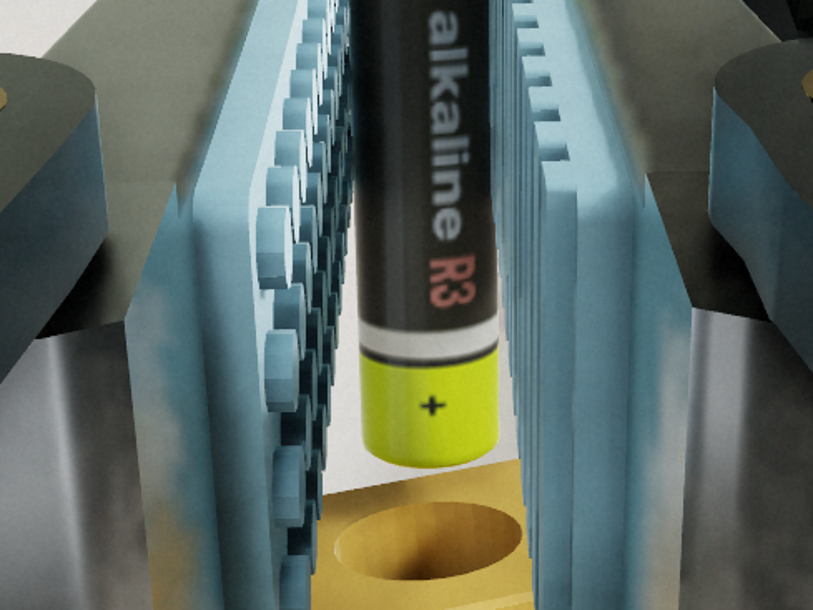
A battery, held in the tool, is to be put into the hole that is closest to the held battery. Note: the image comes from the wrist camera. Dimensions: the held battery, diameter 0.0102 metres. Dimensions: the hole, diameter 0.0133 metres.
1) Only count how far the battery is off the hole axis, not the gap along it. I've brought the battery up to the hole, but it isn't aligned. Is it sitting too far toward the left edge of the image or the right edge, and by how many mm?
The right edge, 1 mm
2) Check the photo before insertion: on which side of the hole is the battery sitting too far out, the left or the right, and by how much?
The right, 1 mm
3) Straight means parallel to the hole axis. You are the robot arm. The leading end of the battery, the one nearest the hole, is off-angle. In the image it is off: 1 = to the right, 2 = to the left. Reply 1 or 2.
2
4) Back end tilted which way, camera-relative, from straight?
Toward the camera.
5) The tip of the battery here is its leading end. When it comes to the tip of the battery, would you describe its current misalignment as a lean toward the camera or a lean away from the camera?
Away
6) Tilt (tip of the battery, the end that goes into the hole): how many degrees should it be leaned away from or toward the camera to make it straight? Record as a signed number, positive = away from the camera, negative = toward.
-3°
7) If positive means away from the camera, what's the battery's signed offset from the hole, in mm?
+8 mm
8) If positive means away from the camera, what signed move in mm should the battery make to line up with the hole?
-8 mm
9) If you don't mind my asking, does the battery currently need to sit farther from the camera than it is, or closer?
closer
